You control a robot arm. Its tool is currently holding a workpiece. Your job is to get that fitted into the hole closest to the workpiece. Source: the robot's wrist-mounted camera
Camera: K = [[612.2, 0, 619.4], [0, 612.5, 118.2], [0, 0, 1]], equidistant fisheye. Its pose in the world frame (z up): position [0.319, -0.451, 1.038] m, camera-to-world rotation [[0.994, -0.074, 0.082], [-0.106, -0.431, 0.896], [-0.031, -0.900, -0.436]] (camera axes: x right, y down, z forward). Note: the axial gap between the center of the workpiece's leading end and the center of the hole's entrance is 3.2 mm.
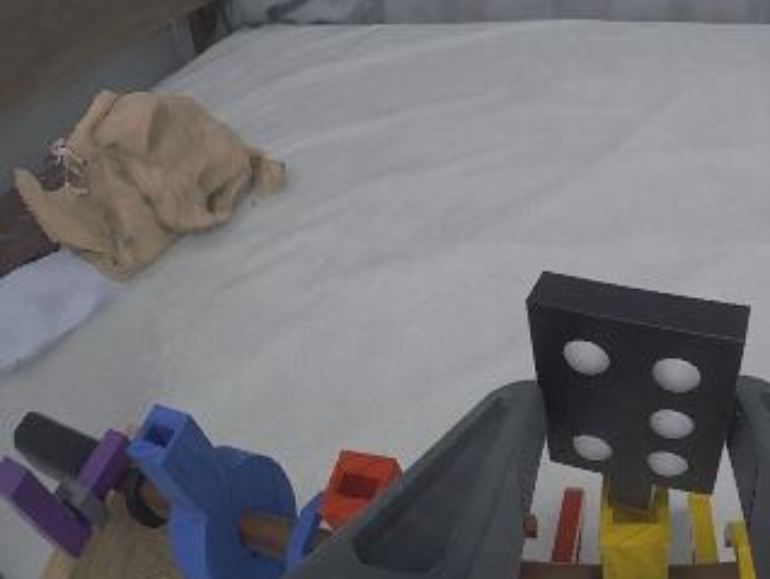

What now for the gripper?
Turn the workpiece 14° counterclockwise, as seen from its top. Then push it straight in.
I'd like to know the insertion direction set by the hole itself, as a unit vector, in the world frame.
[0.00, 0.00, -1.00]
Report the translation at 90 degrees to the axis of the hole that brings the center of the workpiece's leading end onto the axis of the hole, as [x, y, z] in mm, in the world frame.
[0.4, 0.2, 0.0]
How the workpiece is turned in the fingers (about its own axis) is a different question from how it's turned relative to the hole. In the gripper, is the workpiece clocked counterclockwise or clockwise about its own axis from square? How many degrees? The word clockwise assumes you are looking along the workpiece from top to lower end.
clockwise, 15°
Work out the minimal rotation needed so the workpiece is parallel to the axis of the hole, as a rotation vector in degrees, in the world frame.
[-1, -2, 0]
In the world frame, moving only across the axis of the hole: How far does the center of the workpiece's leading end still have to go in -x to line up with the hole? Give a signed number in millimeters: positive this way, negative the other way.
-0.4
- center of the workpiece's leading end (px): [632, 502]
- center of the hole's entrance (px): [634, 507]
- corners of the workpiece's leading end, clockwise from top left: [618, 490], [652, 497], [647, 513], [613, 506]
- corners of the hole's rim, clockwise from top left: [610, 493], [659, 493], [660, 522], [609, 522]
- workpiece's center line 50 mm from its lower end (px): [637, 339]
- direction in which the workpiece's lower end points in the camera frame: [0.00, 0.89, 0.45]
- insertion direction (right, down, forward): [0.03, 0.90, 0.44]
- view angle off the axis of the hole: 28°
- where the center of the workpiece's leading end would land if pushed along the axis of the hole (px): [633, 508]
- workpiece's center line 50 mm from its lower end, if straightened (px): [626, 336]
